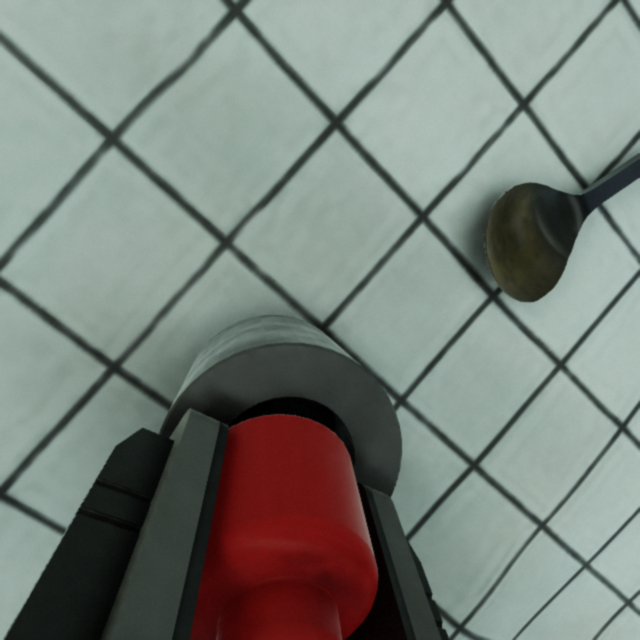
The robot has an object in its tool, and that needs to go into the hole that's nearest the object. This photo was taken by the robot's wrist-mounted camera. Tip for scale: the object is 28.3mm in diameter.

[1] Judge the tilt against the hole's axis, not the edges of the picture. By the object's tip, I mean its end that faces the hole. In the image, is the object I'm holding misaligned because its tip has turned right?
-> Yes
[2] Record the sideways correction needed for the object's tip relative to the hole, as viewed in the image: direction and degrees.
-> Left, 6°
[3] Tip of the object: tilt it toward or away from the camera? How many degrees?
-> Away, 13°
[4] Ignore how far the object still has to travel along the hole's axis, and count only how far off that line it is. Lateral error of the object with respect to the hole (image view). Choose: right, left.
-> Left
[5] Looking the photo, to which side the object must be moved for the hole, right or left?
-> Right
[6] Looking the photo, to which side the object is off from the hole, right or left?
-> Left
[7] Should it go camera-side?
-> No.
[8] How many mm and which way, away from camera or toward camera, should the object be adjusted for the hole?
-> 2.4 mm away from the camera.
